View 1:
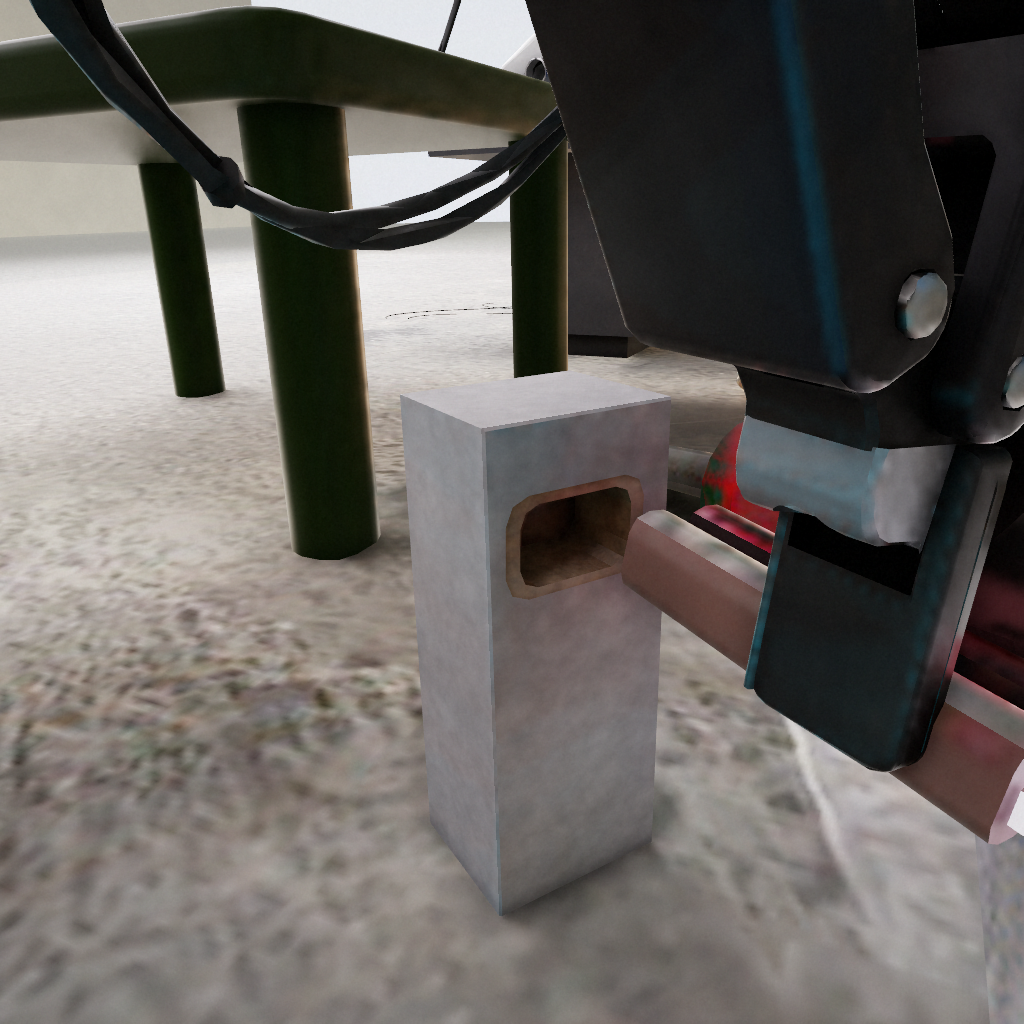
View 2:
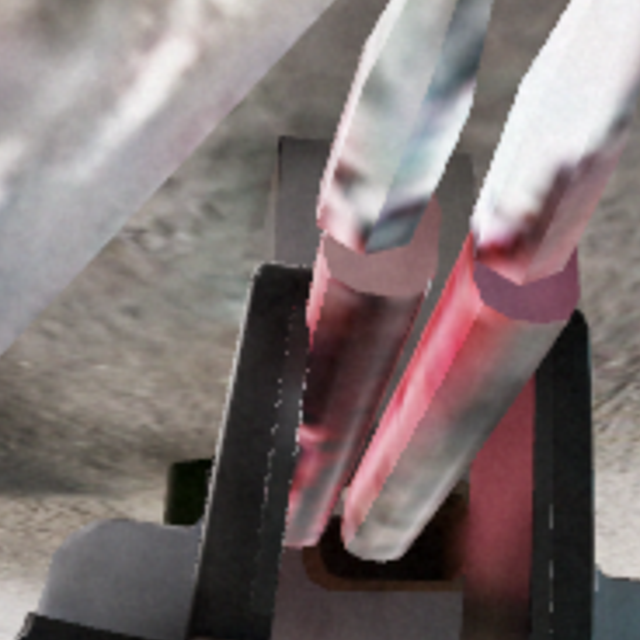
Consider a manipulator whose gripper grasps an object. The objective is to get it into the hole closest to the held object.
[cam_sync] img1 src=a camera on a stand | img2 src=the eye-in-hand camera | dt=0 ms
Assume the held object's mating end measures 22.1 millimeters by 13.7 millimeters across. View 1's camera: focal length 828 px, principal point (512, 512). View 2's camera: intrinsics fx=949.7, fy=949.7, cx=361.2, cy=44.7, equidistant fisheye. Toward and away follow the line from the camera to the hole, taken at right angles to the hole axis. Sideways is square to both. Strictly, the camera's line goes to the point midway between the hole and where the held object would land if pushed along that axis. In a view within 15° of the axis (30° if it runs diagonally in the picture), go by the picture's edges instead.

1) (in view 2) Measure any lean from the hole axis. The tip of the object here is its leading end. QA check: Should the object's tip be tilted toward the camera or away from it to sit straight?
The tip should be tilted 4° away from the camera.
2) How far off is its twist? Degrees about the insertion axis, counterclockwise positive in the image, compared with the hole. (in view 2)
-7
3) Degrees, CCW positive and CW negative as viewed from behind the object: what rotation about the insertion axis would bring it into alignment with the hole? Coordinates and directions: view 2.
7°
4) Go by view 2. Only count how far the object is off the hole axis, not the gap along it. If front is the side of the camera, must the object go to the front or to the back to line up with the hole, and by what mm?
To the back, 6 mm.
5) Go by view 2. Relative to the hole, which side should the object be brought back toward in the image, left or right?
Right
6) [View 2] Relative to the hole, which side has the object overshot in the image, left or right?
Left
